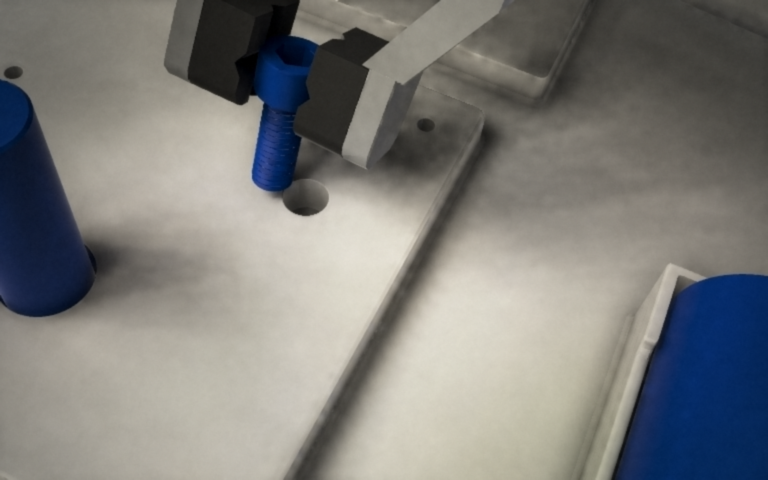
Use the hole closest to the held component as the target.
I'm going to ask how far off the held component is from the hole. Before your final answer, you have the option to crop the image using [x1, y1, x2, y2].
[150, 20, 380, 250]
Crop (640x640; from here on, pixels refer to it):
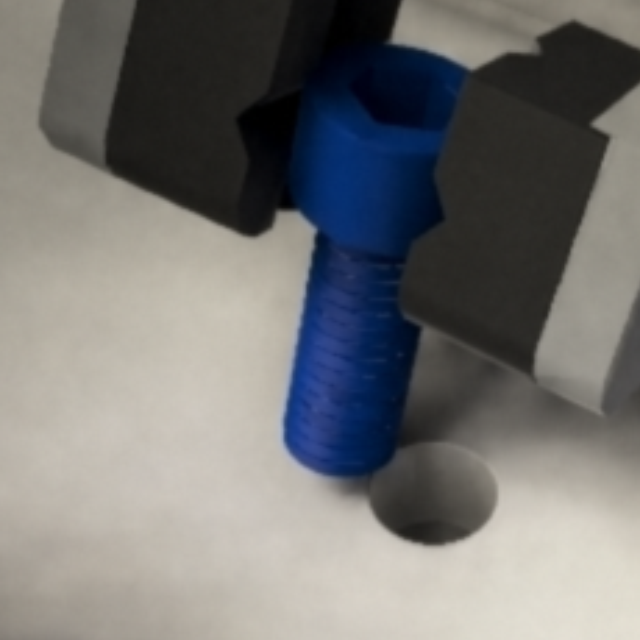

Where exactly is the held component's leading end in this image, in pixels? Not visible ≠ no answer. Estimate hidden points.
(338, 440)

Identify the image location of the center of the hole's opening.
(433, 491)

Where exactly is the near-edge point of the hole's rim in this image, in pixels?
(435, 542)

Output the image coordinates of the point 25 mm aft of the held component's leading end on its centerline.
(397, 139)

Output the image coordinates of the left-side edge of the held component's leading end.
(280, 432)

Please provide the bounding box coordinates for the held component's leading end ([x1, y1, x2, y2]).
[281, 403, 395, 478]

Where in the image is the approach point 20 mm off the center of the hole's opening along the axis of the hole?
(435, 298)

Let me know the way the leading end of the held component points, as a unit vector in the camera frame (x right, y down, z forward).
[-0.24, 0.71, 0.66]

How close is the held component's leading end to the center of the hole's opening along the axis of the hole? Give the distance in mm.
2.0 mm

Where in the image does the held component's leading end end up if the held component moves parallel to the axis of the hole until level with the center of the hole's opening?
(339, 457)

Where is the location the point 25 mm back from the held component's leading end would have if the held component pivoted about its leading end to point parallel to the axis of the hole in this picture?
(327, 183)

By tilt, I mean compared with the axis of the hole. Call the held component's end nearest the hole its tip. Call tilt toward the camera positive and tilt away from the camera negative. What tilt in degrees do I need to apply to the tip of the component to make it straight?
-11°

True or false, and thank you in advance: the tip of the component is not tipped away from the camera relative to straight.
True

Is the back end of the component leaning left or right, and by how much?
Right, 10°

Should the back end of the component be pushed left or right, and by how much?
Left, 10°

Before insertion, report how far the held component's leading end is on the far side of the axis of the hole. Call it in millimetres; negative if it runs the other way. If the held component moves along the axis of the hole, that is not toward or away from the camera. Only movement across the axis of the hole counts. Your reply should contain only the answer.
3.2

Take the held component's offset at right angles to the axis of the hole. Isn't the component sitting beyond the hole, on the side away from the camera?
Yes
